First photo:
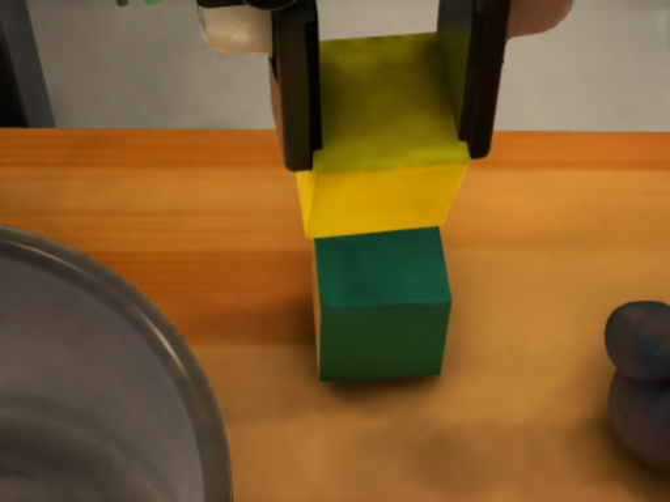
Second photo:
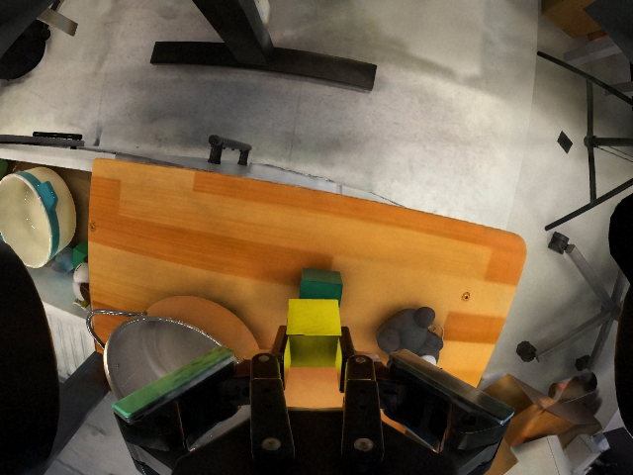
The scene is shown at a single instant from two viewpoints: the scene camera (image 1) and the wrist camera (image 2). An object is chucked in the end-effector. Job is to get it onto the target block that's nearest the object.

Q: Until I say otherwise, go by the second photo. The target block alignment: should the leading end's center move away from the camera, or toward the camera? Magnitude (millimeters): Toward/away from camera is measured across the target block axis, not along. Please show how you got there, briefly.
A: The second photo: leading end at (312, 316), target block at (319, 301)
The first photo: leading end at (364, 171), target block at (380, 254)
Let g be the gap along the axis, d the offset away from the second photo's camera, and s the offset to the right in the second photo
s ≈ -4.4 mm
In the second photo it looks 8.8 mm out along the axis: 0.4 g + 0.92 d + 0.02 s = 8.8
In the first photo it looks 17.1 mm out along the axis: 0.65 g - 0.73 d + 0.2 s = 17.1
Solving: g = 25.9 mm, d = -1.6 mm
Answer: away, 1.6 mm
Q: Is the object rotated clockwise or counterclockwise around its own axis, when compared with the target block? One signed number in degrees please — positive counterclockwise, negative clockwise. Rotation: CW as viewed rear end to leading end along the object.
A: 5
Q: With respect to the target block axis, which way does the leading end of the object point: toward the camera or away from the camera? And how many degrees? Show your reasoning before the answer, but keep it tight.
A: Leading end at (312, 316)
20 mm back along its center line: (313, 340)
If it were straight, that would be at (312, 331)
The difference has a component of 9.3 px away from the camera
At about 1.52 px/mm, that's 9.3 / 1.52 = 6.1 mm
Its rear end leans asin(6.1 / 20) = 18° that way, so its leading end points toward the camera
Answer: toward, 18 degrees
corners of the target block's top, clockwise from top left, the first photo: (311, 208), (436, 203), (453, 302), (319, 308)
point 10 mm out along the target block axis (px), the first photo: (382, 224)
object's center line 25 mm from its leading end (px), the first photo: (379, 111)
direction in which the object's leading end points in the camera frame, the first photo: [-0.09, 0.39, 0.91]
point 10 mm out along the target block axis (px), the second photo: (319, 307)
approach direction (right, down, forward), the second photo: [0.00, -0.21, 0.98]
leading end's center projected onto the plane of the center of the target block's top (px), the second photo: (313, 299)
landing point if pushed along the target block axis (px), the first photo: (359, 251)
